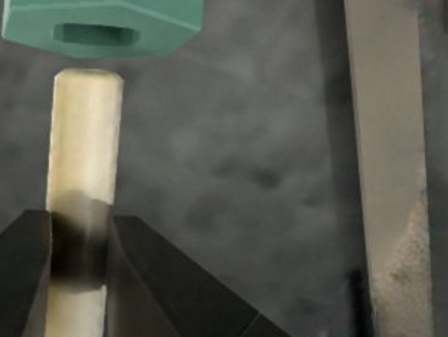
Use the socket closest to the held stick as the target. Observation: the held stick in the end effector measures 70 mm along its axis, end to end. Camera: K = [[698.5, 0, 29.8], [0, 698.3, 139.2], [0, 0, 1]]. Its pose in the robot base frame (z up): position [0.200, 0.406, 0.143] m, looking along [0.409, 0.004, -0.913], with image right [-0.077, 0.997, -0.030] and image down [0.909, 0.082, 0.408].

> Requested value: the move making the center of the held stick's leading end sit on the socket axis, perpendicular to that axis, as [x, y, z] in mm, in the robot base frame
[-3.3, -0.1, 5.5]
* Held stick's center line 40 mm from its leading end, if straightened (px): (70, 331)
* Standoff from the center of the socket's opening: 3.9 mm
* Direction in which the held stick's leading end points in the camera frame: [0.06, -0.99, -0.16]

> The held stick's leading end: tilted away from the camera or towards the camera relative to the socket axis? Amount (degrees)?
Towards, 16°

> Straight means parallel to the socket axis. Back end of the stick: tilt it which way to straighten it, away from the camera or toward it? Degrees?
Toward the camera, 16°
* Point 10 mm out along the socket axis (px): (90, 102)

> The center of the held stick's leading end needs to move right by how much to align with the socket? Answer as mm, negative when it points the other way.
0.4
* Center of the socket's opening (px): (95, 35)
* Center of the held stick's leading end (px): (89, 70)

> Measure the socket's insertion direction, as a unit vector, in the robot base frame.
[-0.86, 0.00, -0.51]
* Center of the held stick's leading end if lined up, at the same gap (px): (93, 61)
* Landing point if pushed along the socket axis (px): (91, 46)

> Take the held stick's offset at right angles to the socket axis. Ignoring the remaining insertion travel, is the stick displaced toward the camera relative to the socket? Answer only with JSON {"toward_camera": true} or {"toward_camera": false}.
{"toward_camera": false}
